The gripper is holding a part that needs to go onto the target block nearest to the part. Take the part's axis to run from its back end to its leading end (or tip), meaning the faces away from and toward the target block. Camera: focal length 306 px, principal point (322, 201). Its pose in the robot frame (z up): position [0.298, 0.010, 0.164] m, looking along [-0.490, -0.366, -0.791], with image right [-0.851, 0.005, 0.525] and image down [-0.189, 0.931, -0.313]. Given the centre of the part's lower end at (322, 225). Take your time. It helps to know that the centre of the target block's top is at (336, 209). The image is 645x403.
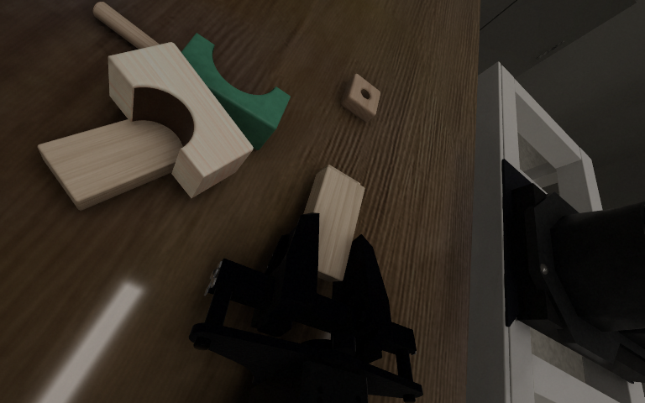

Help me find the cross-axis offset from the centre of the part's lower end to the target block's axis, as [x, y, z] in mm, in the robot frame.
[-13.3, -13.9, 0.0]
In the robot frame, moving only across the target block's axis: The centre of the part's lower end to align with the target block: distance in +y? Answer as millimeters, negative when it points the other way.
-13.9
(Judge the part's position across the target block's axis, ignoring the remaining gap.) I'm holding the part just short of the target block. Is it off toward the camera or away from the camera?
It's off toward the camera.
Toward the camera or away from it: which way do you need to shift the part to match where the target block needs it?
Away
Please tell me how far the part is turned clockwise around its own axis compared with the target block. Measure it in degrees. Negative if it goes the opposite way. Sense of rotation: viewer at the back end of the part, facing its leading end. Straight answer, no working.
-1
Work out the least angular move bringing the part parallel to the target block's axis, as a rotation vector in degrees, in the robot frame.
[4, -1, 0]
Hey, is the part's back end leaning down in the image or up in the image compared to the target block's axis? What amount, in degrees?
down, 3 deg
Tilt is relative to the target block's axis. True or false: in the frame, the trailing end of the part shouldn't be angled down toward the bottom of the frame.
True
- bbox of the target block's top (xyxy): [305, 162, 361, 261]
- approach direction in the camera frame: [-0.53, 0.31, 0.79]
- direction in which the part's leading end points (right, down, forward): [-0.51, 0.25, 0.82]
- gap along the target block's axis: 4.6 mm
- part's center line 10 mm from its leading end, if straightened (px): (332, 221)
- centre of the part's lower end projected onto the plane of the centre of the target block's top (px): (318, 227)
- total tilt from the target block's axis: 4 deg
